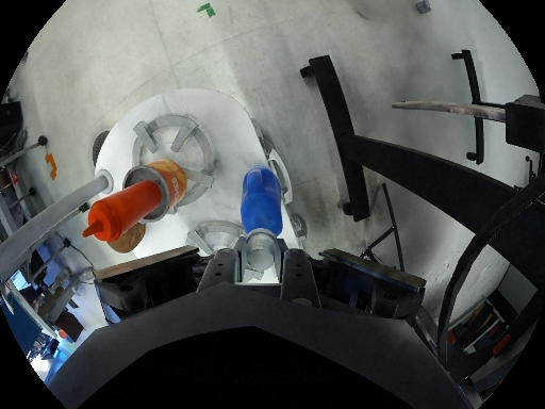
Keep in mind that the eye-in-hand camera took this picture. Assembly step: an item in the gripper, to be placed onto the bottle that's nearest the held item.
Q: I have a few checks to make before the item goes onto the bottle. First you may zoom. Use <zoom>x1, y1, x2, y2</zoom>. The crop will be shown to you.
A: <zoom>190, 190, 300, 300</zoom>
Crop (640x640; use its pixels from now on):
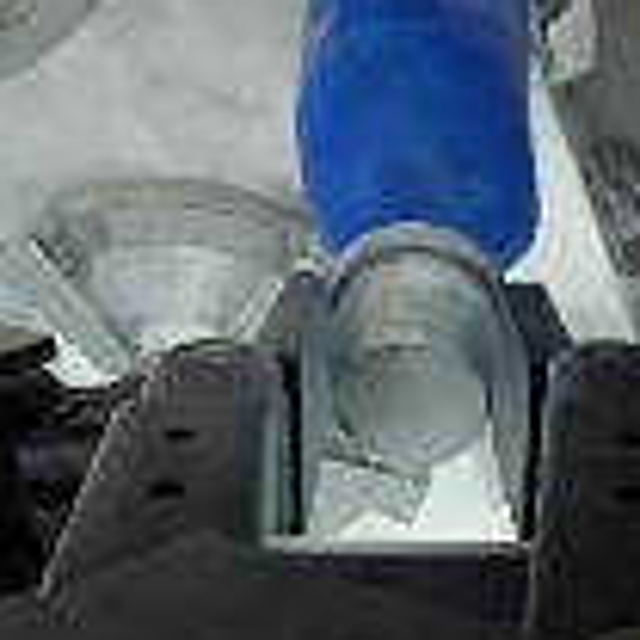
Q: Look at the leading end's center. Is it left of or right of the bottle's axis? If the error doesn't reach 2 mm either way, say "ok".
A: ok
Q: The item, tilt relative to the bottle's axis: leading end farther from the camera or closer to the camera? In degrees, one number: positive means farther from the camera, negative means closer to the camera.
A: 3.1
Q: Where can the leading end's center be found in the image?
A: (414, 303)
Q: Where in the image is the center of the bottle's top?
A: (415, 216)
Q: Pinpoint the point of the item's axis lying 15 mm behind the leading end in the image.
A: (412, 365)
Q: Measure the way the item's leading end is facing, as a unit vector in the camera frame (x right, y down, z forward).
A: [-0.03, -0.35, 0.93]
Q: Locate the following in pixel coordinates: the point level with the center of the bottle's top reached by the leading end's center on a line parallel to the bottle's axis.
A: (414, 217)
